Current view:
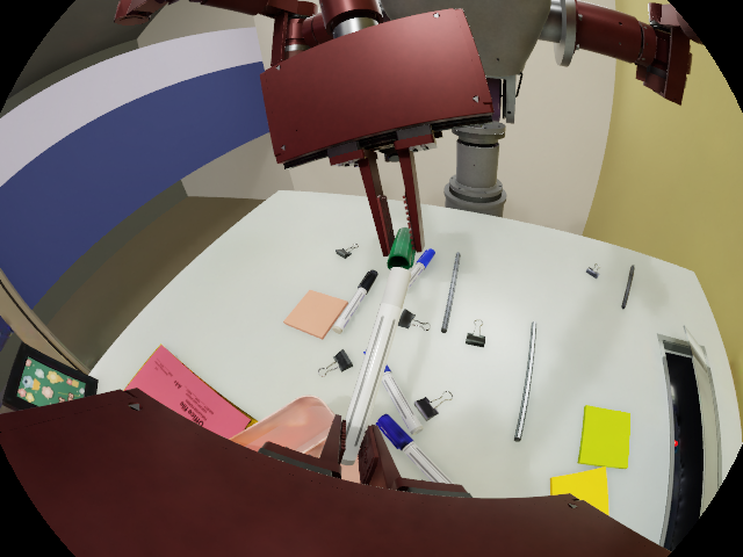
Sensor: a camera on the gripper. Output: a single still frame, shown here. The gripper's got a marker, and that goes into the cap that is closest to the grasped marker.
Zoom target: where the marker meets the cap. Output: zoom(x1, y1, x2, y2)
zoom(340, 220, 470, 350)
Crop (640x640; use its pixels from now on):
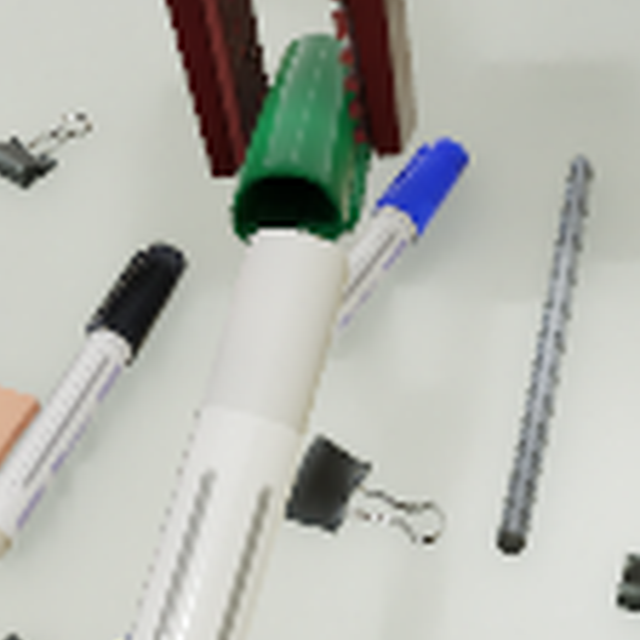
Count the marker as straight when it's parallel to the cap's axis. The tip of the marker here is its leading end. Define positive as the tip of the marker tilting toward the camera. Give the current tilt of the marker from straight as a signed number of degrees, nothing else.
34
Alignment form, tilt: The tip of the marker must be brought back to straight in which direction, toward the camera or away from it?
The tip must be brought back 34° away from the camera.
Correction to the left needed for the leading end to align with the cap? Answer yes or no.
Yes
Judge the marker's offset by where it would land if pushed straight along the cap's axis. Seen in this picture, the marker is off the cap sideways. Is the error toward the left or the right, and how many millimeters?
Toward the right, 2.8 mm
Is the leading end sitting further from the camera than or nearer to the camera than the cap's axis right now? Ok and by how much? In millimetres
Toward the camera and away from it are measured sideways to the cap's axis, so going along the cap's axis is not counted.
Nearer, 6.1 mm
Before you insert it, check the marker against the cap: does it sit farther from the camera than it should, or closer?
Closer
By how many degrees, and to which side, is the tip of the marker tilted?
3° to the right
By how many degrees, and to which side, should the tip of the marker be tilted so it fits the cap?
3° to the left
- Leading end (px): (301, 248)
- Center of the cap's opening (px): (286, 218)
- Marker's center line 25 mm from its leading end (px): (248, 434)
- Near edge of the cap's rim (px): (296, 175)
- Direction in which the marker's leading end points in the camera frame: [0.29, -0.92, 0.28]
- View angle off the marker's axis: 71°
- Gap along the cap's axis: 14.3 mm
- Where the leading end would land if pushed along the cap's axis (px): (314, 186)
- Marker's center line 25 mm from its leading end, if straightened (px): (273, 377)
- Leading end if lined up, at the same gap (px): (272, 280)
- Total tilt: 34°
